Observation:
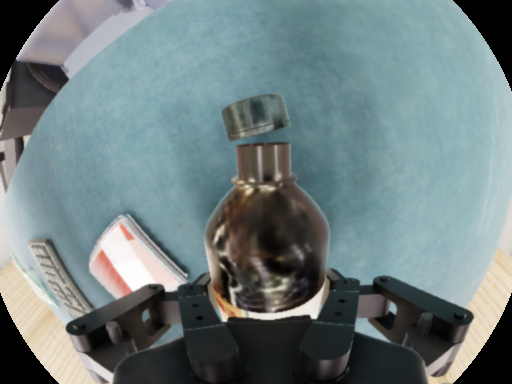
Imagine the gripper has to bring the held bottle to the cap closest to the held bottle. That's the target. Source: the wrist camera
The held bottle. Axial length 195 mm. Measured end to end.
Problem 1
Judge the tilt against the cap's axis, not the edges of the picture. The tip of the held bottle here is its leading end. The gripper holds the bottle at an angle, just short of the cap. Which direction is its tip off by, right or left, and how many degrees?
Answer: Right, 11.4 degrees
